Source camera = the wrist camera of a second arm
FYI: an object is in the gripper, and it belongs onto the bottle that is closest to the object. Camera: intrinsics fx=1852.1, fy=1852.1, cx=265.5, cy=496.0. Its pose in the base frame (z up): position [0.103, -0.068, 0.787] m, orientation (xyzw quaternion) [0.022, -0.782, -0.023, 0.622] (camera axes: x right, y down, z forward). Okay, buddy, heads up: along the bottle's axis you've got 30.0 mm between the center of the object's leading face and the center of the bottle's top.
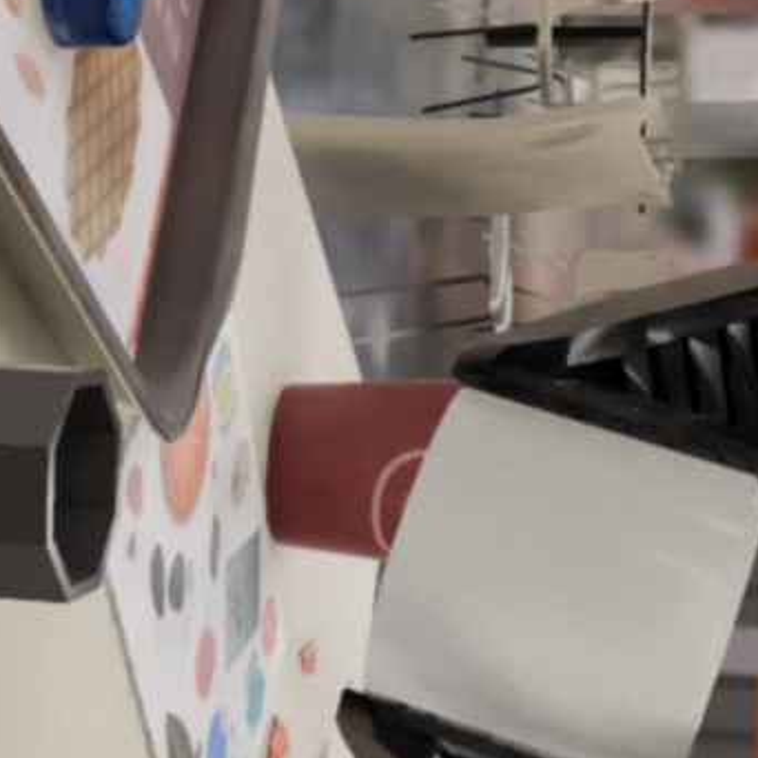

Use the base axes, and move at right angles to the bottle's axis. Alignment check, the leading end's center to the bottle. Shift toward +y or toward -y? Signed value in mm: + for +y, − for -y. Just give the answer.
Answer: -3
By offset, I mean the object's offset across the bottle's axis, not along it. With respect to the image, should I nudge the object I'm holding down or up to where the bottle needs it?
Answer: up
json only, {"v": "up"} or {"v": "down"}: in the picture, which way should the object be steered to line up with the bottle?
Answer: {"v": "up"}
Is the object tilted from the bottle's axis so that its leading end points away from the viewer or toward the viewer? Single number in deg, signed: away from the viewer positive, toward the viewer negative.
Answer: -0.5
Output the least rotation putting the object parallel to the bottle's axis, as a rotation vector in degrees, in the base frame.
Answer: [14, 0, 0]
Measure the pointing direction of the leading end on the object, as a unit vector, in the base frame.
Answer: [0.00, -0.25, -0.97]
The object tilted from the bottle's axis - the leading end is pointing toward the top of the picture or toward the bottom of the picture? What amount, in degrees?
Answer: 14.2° up
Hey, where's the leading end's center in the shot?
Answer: (417, 539)
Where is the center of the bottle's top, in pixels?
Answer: (86, 484)
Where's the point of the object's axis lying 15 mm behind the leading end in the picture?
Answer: (588, 595)
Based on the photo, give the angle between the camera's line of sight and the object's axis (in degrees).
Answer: 82.6
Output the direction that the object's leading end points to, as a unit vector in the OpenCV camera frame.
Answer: [-0.93, -0.31, 0.21]
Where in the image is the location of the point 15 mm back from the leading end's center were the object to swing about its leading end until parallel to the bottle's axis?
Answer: (596, 551)
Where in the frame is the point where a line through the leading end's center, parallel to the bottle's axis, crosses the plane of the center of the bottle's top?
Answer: (83, 516)
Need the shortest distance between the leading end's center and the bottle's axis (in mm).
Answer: 3
